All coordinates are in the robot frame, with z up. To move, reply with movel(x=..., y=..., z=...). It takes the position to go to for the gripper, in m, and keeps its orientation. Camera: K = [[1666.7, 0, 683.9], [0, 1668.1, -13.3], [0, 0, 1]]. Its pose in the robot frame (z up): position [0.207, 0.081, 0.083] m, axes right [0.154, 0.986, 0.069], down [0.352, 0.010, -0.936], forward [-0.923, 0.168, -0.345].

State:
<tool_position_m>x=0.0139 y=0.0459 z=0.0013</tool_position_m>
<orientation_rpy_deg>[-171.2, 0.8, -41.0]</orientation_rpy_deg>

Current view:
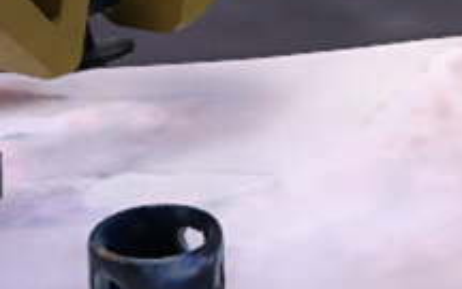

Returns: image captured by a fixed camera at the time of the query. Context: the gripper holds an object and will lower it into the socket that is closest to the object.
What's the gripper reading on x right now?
0.0139 m

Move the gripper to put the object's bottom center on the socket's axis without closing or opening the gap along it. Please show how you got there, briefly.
Now at x=0.0139 y=0.0459 z=0.0013
Move by x=0.0031 y=0.0084 z=0.0000
x: 0.0139 + 0.0031 = 0.0170
y: 0.0459 + 0.0084 = 0.0543
z: 0.0013 + 0.0000 = 0.0013
So: movel(x=0.0170, y=0.0543, z=0.0013)

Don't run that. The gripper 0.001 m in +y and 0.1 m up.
movel(x=0.0139, y=0.0469, z=0.1013)
